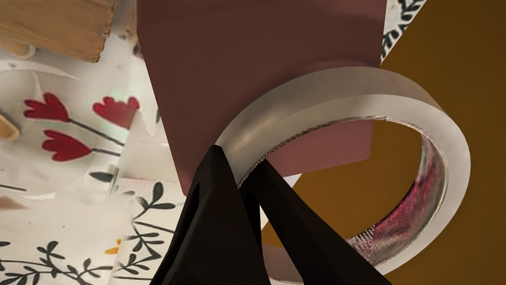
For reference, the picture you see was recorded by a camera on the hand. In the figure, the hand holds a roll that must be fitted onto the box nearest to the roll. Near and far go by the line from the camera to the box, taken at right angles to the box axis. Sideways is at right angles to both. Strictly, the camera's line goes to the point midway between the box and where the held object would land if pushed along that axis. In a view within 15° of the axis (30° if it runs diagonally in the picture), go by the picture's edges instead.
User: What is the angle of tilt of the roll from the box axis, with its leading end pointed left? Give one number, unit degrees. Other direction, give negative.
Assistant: -3
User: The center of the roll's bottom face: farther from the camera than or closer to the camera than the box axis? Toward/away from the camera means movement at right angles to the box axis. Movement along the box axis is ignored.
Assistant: Farther
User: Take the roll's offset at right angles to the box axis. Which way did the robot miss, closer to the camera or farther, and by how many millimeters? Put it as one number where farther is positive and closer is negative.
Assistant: +34 mm
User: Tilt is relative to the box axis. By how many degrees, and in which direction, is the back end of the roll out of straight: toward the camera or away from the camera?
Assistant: 3°, toward the camera
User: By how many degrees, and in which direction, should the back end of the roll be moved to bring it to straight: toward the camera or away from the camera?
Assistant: 3°, away from the camera
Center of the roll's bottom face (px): (322, 181)
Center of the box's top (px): (273, 106)
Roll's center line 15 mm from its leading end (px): (333, 208)
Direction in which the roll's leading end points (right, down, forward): [-0.08, -0.62, 0.78]
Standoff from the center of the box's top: 13 mm
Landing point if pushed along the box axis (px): (311, 160)
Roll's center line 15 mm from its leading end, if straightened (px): (335, 208)
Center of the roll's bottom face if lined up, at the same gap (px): (282, 126)
